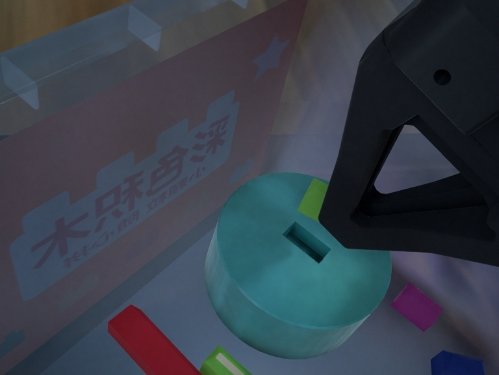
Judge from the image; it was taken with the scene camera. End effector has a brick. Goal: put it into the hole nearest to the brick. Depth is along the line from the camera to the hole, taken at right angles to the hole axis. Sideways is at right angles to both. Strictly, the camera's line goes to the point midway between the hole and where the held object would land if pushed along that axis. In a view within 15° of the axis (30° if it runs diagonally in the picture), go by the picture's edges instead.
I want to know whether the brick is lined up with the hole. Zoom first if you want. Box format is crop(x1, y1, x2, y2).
crop(250, 160, 360, 270)
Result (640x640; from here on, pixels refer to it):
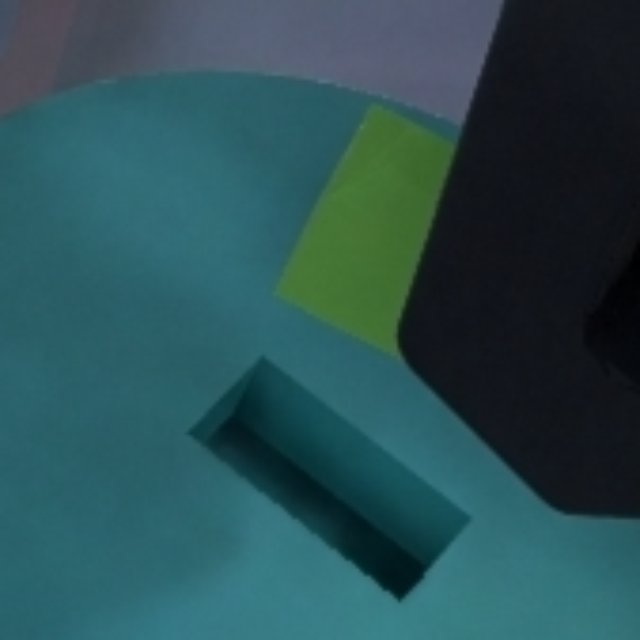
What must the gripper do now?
Turn the brick 15° clockwise, as seen from its top. Then slide it straight in.
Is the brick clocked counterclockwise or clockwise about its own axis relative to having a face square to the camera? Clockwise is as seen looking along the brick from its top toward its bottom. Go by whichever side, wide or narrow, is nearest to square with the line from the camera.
Counterclockwise
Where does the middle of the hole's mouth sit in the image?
(330, 475)
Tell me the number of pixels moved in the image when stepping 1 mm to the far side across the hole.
12.7
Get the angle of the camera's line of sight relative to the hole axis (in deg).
38
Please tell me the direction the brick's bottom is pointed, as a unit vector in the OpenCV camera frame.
[-0.25, 0.60, 0.76]
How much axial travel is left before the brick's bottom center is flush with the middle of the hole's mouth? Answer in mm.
17.8 mm
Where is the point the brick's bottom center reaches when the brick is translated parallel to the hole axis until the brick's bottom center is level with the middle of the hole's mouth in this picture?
(325, 473)
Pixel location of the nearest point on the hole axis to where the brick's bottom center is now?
(424, 313)
